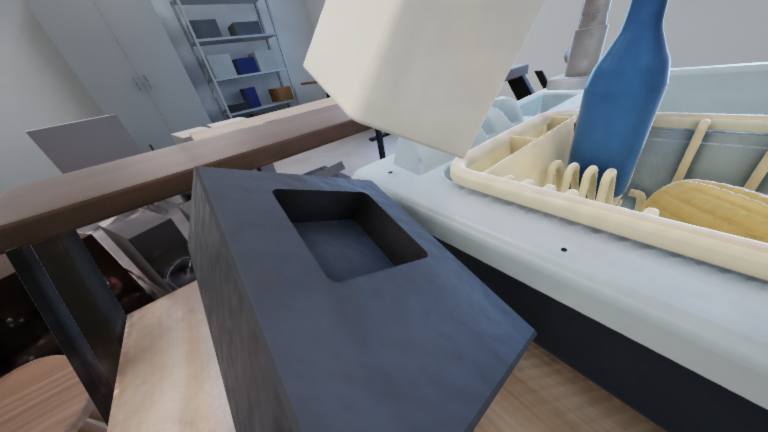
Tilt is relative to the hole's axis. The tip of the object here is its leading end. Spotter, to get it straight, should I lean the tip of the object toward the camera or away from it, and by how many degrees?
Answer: Toward the camera, 1.5°
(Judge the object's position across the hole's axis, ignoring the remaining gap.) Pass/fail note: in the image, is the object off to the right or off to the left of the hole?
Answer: Off to the left
